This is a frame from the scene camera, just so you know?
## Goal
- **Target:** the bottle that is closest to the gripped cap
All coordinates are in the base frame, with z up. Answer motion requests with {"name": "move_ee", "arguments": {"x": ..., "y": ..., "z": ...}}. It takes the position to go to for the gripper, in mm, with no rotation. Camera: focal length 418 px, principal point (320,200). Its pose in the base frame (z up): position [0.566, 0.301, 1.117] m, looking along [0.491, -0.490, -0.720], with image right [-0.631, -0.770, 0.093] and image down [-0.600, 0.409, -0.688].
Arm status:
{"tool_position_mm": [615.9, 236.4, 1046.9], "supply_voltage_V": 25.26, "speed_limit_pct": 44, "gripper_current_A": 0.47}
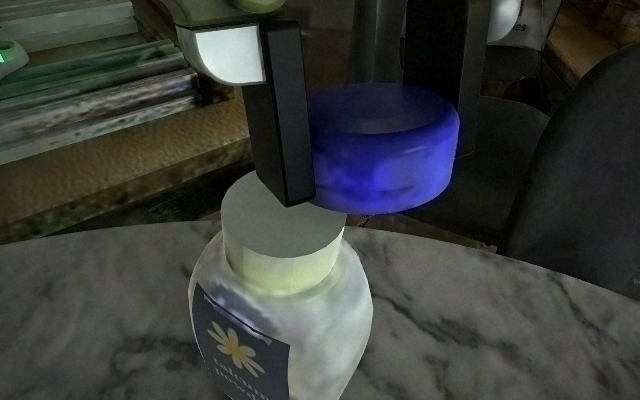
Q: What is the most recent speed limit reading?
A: 44%
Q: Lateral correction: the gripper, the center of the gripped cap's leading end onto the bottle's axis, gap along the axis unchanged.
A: {"name": "move_ee", "arguments": {"x": 632.6, "y": 249.2, "z": 1046.9}}
